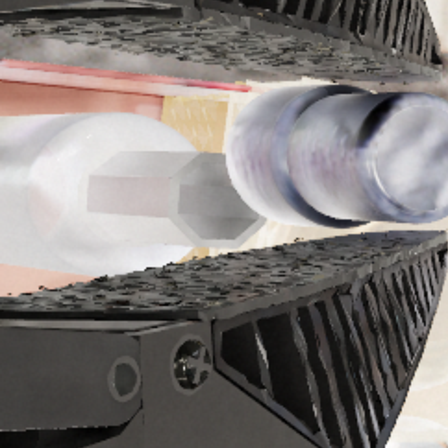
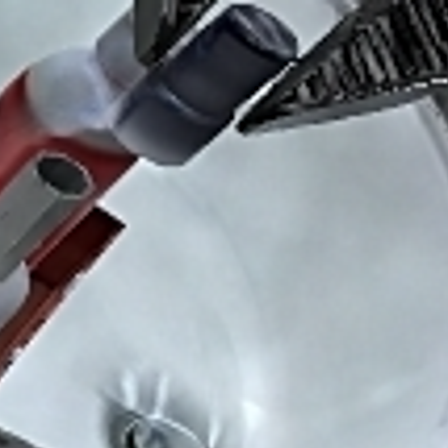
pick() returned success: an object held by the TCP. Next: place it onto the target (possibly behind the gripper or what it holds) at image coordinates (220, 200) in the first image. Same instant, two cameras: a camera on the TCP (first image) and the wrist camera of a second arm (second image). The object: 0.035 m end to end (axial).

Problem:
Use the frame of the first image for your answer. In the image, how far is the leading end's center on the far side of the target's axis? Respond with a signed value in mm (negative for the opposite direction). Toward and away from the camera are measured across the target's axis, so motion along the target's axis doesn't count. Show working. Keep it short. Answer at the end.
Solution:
The first image: leading end at x=298, y=156, target at x=220, y=200
The second image: leading end at x=149, y=134, target at x=62, y=175
Let g be the gap along the axis, d the offset away from the first image's camera, and s the offset downward in the first image
s ≈ -7.3 mm
In the first image it looks 10.1 mm out along the axis: 0.41 g + 0.91 d + 0.03 s = 10.1
In the second image it looks 17.5 mm out along the axis: 0.84 g - 0.54 d - 0.01 s = 17.5
Solving: g = 21.7 mm, d = 1.5 mm
=> 1.5
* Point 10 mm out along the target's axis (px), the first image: x=250, y=202
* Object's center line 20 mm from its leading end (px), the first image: x=367, y=157
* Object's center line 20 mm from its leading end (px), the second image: x=214, y=74
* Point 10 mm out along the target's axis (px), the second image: x=90, y=146
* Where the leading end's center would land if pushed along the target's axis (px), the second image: x=86, y=195
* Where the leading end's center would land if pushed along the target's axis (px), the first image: x=230, y=155
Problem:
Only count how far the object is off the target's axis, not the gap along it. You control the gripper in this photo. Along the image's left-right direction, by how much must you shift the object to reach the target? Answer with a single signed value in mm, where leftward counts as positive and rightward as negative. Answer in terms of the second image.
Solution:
+7.3 mm
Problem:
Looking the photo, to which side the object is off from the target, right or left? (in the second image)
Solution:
Right
